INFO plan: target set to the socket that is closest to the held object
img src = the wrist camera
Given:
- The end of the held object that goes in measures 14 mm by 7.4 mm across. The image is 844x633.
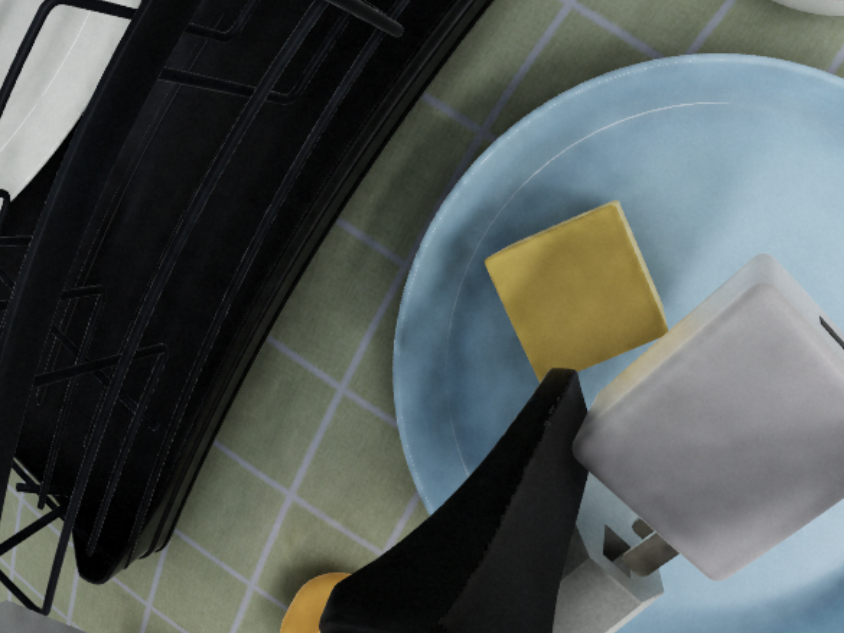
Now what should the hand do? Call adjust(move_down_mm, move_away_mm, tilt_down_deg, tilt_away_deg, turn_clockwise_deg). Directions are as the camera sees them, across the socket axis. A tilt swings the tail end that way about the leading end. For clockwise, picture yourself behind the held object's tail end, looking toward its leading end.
adjust(-2.8, -1.8, -4, 13, 0)

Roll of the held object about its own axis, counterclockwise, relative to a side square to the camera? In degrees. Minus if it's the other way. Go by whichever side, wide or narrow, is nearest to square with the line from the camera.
23
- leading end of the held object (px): [635, 551]
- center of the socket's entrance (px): [617, 550]
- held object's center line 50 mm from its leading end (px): [805, 425]
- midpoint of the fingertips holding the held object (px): [742, 401]
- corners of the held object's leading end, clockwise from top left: [629, 524], [651, 543], [641, 579], [618, 559]
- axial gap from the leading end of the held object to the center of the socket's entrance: 3 mm
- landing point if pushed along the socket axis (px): [627, 557]
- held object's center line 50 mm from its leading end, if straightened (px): [801, 408]
